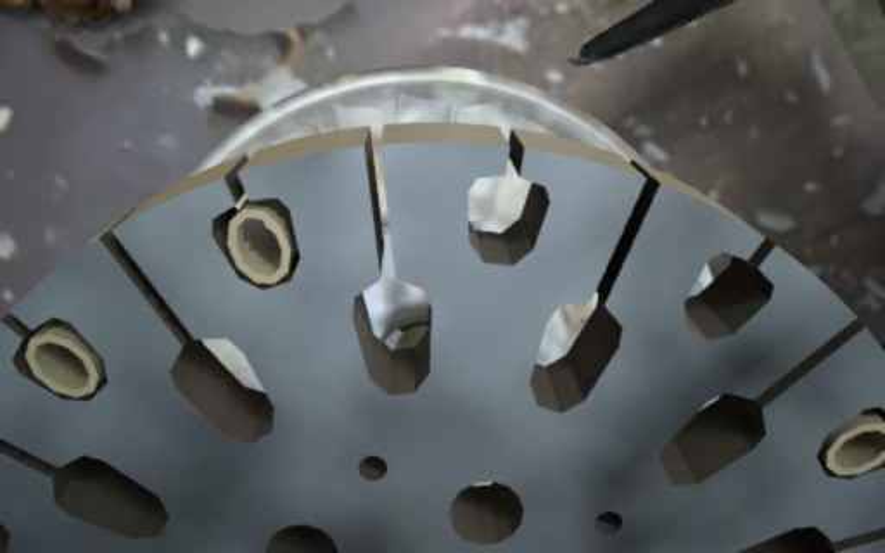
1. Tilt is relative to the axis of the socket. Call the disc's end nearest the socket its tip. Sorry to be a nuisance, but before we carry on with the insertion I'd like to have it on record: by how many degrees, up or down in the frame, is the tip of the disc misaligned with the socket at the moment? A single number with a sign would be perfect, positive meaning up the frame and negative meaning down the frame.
+11°

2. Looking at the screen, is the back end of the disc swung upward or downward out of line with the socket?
downward

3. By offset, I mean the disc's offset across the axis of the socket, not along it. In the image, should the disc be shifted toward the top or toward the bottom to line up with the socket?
Toward the bottom

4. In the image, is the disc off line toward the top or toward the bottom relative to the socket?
Toward the top
